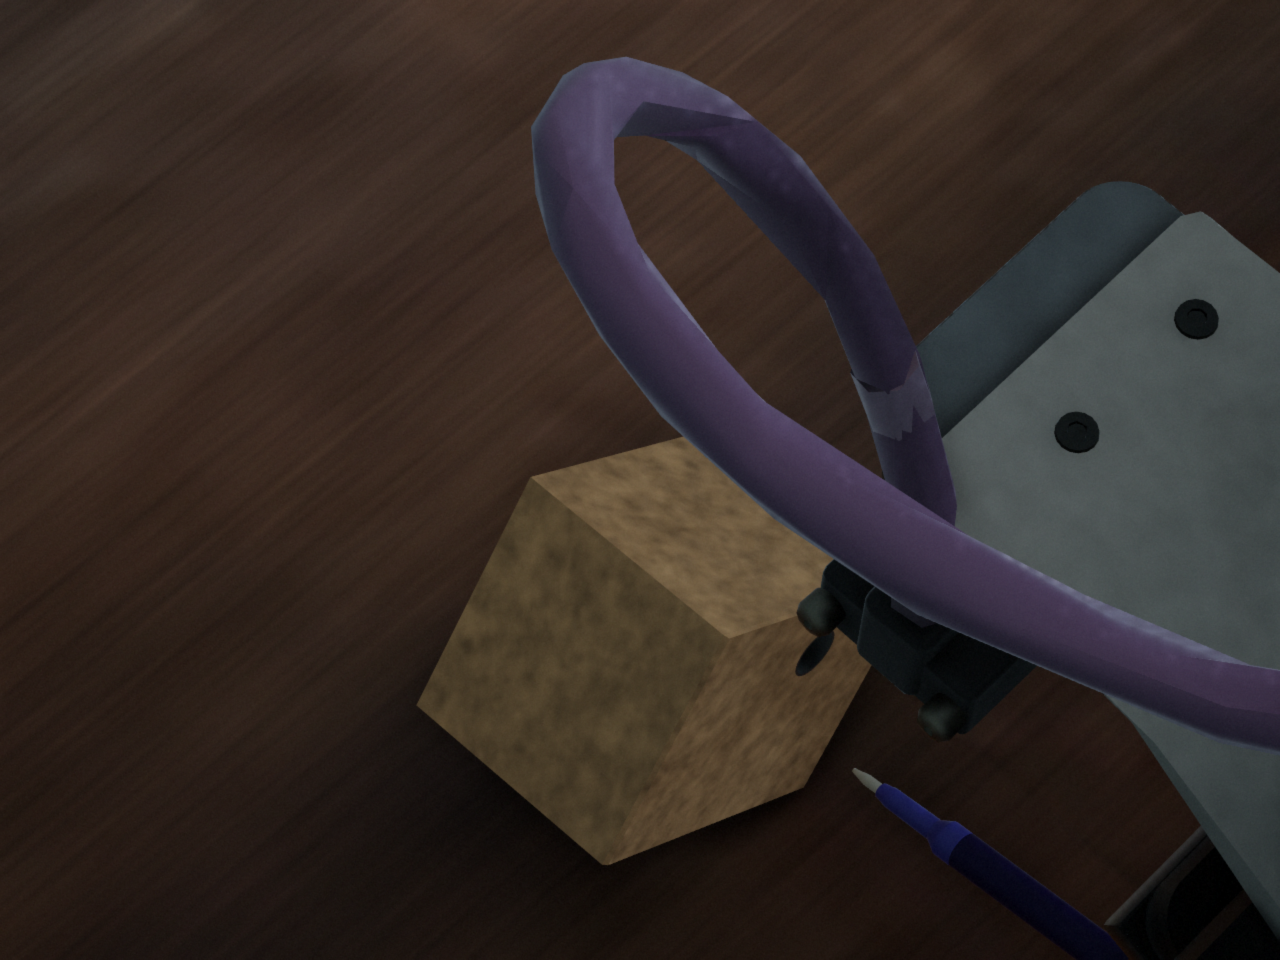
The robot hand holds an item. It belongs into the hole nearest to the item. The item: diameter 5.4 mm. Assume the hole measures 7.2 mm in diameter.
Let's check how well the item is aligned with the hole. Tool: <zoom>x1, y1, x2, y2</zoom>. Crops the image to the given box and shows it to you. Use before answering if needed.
<zoom>660, 590, 1030, 960</zoom>
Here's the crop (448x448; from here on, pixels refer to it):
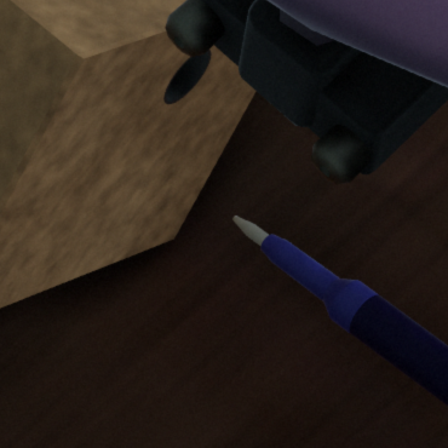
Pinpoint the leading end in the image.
(234, 217)
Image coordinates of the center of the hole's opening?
(187, 76)
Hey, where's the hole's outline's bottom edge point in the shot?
(167, 100)
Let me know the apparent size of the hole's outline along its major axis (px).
62 px
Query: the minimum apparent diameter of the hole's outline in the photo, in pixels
21 px
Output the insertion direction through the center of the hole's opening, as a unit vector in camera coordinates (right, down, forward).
[-0.72, -0.58, 0.39]
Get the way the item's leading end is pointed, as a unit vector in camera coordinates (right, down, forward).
[-0.71, -0.51, 0.49]
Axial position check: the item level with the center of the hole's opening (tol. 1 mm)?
No
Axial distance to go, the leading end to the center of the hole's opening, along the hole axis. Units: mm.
15.6 mm
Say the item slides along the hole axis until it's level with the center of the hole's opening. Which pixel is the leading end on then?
(133, 135)
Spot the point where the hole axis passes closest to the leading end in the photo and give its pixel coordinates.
(288, 158)
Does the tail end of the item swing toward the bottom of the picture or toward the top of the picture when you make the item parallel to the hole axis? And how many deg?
Down, 2.7°
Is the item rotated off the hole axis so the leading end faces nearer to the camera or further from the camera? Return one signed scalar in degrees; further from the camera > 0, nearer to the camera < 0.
6.7
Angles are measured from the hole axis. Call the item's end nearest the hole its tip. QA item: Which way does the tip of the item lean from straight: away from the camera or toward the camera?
The tip leans 6.7° away from the camera.
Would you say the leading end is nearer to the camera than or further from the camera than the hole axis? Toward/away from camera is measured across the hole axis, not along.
Nearer
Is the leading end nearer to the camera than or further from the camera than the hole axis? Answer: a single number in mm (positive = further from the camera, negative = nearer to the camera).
-1.6
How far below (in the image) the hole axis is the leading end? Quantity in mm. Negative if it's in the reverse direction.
9.1
